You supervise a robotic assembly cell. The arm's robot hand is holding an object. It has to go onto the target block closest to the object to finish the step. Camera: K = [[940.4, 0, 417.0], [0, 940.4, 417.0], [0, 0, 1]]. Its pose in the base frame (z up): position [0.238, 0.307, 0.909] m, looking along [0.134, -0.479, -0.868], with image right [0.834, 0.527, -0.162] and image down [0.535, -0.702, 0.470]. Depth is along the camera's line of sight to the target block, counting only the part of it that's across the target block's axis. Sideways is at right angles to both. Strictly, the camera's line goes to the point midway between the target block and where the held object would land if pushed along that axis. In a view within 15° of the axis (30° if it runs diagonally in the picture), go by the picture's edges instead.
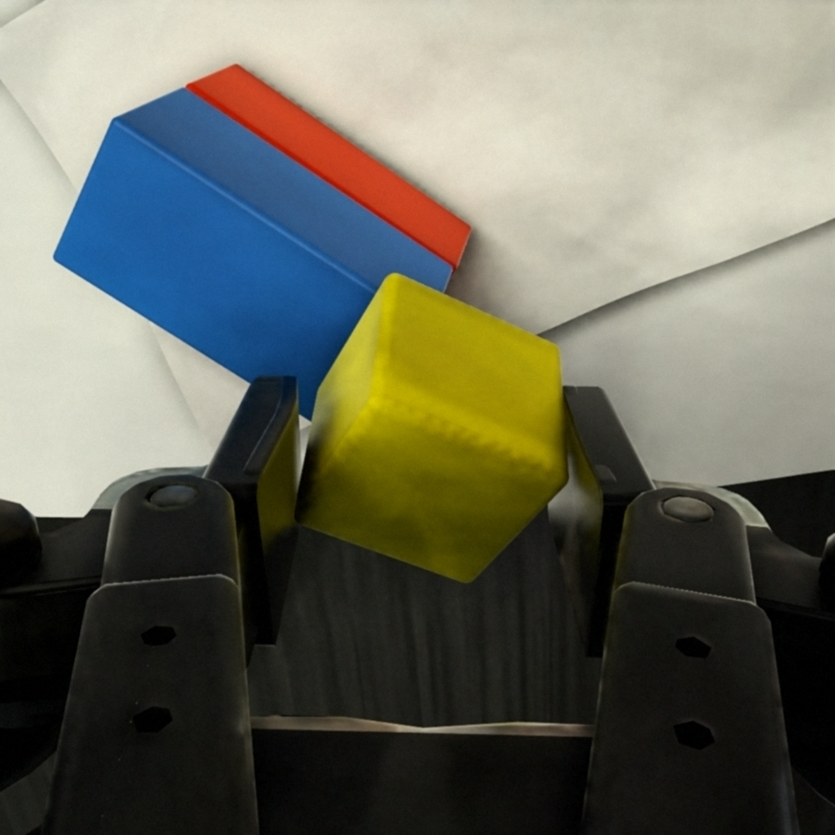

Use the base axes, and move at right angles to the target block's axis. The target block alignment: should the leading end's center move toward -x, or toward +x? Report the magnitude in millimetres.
-x, 32.6 mm
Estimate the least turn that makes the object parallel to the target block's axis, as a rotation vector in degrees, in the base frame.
[-11, -13, 0]
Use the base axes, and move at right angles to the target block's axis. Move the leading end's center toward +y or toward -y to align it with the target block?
-y
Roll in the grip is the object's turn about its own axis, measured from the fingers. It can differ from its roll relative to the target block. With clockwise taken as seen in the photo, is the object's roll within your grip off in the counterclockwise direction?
No
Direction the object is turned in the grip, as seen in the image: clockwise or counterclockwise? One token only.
clockwise
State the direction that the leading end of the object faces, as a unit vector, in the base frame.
[-0.23, 0.18, -0.96]
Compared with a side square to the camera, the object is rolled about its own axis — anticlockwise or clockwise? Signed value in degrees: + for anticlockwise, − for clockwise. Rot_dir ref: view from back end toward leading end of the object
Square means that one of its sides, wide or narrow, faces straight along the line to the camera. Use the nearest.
-24.6
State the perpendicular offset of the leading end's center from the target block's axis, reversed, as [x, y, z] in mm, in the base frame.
[-32.6, -12.1, 0.0]
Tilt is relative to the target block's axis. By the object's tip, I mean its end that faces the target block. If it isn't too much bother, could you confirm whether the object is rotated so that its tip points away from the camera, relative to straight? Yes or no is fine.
No
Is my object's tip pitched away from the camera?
No.
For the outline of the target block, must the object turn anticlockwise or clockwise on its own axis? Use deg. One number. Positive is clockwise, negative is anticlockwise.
3.5
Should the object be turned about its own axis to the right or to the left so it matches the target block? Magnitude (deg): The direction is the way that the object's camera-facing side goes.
right, 3.5 degrees
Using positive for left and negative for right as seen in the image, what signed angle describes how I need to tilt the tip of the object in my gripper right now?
-13.0°
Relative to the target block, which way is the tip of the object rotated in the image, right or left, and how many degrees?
Left, 13.0 degrees
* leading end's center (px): [435, 366]
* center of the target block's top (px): [236, 292]
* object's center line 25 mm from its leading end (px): [427, 488]
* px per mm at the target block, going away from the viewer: 5.4
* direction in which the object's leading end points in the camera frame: [0.06, -0.70, 0.71]
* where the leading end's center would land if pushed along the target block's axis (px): [442, 346]
